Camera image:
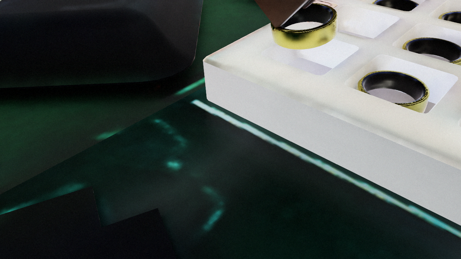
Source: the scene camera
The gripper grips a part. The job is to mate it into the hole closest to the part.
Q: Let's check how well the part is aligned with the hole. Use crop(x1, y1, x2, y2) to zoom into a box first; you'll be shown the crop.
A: crop(200, 0, 400, 200)
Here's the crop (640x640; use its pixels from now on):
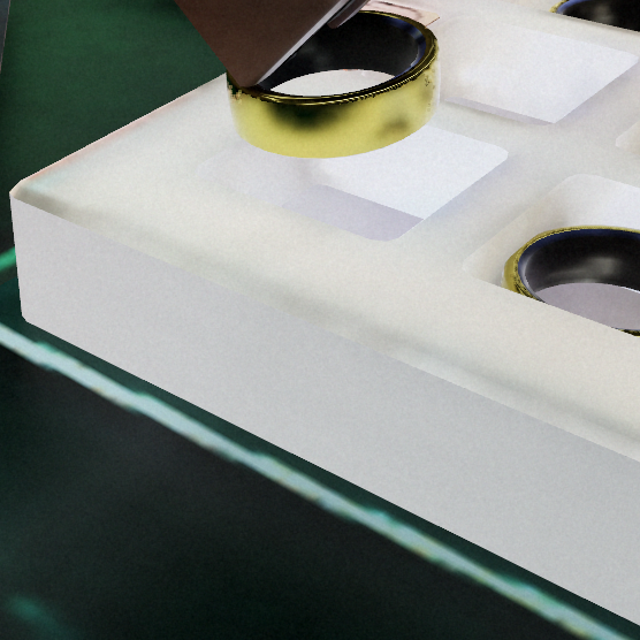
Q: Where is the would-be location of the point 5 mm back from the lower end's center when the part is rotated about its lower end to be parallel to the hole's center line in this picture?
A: (336, 68)
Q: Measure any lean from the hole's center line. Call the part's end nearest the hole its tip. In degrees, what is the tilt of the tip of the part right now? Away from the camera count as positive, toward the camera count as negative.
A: +3°
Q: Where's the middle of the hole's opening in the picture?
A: (351, 162)
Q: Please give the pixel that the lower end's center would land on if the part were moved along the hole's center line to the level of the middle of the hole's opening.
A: (329, 168)
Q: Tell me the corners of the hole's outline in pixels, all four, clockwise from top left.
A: (189, 172), (321, 95), (512, 151), (387, 244)
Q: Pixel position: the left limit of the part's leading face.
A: (231, 117)
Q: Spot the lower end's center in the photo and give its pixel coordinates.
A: (333, 110)
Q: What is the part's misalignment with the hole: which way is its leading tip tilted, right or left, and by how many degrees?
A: Right, 7 degrees
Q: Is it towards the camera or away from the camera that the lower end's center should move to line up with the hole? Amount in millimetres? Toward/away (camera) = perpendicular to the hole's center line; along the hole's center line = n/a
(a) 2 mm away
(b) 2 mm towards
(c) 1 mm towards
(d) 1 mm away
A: a
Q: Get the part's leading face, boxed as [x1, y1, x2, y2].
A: [231, 64, 438, 162]
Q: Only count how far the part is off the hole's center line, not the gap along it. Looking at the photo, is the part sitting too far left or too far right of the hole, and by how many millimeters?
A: Too far left, 2 mm
